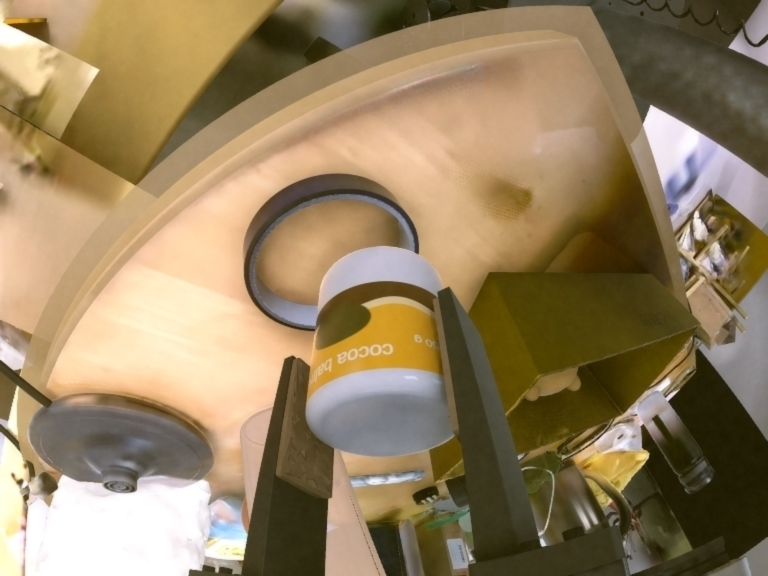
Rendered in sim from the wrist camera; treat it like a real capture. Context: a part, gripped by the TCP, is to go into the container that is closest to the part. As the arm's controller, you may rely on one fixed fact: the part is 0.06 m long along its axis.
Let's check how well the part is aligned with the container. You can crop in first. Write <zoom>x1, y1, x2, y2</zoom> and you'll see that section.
<zoom>30, 116, 490, 576</zoom>
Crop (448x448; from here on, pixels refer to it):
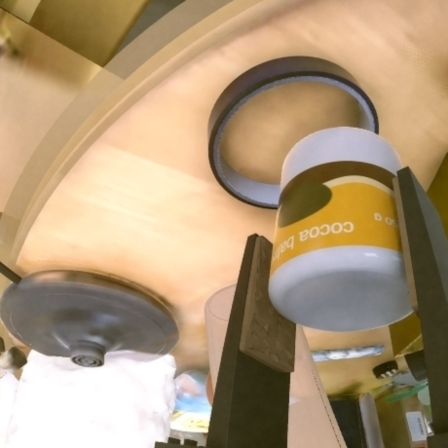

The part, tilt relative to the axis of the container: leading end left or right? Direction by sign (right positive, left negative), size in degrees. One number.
14.8

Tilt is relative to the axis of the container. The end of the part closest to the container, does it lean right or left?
It leans right.

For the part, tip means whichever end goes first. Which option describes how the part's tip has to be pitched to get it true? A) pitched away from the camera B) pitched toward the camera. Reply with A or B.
B

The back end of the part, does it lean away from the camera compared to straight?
No

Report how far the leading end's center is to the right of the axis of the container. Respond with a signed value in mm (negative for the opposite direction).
14.5

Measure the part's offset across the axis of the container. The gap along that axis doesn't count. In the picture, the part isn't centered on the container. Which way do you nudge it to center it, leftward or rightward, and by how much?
Leftward, 14.5 mm

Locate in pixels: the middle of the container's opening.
[297, 150]

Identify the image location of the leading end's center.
[342, 173]

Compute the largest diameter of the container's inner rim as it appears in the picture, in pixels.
154

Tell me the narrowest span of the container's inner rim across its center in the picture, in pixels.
118

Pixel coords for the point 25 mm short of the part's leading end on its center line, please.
[344, 220]

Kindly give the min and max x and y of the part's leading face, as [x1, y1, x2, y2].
[282, 125, 401, 212]

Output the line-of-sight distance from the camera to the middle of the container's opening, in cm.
17.2 cm

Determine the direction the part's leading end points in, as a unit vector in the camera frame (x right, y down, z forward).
[-0.04, -0.68, 0.73]

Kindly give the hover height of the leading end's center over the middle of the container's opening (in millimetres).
21.4

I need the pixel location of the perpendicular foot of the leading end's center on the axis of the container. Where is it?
[308, 182]

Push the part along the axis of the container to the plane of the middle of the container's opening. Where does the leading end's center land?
[328, 142]

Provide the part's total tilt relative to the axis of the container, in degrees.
15.4

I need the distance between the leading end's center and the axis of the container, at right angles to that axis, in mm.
14.7
